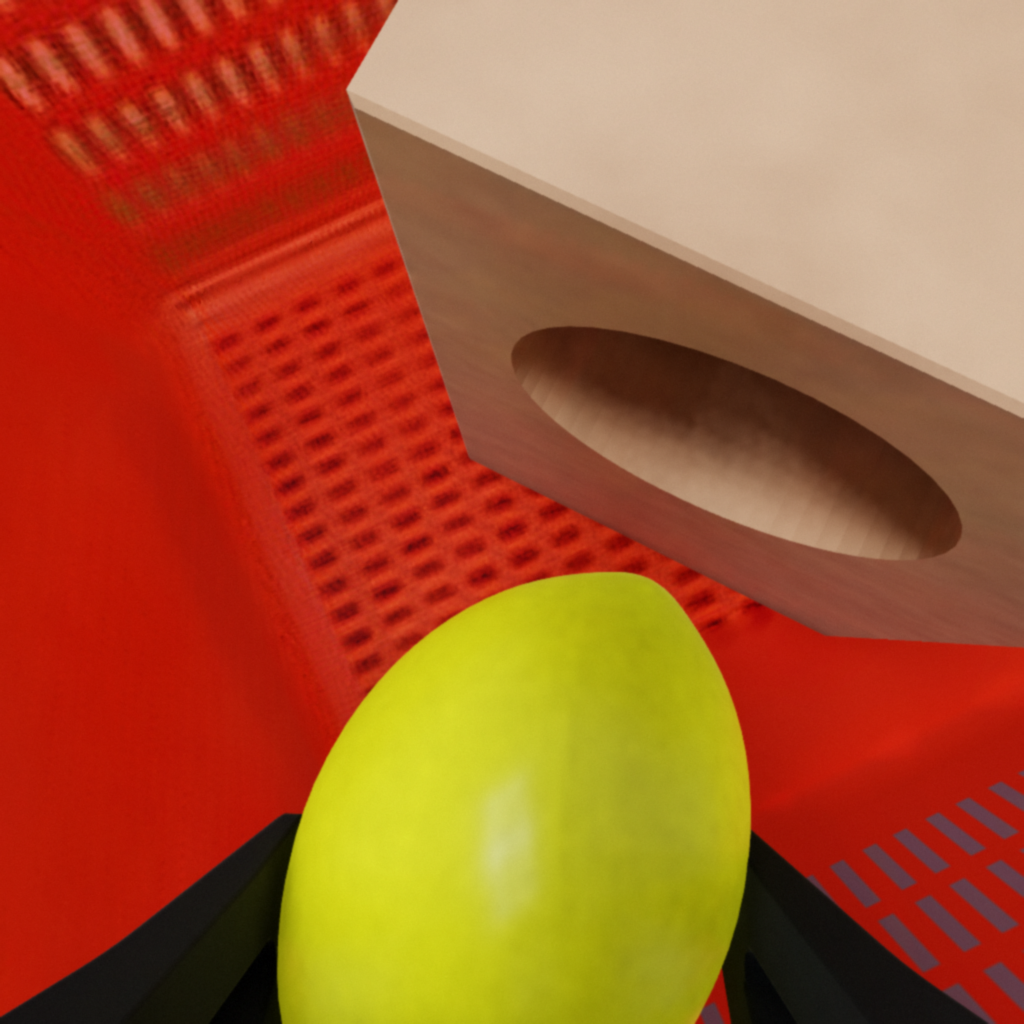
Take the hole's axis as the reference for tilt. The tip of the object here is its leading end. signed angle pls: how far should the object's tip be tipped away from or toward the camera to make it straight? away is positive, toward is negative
+5.5°
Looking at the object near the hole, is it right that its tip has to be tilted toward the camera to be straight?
No
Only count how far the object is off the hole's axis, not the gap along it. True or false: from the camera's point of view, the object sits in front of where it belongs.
False
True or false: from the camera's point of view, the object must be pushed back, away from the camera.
False
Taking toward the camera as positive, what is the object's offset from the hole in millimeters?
-4 mm
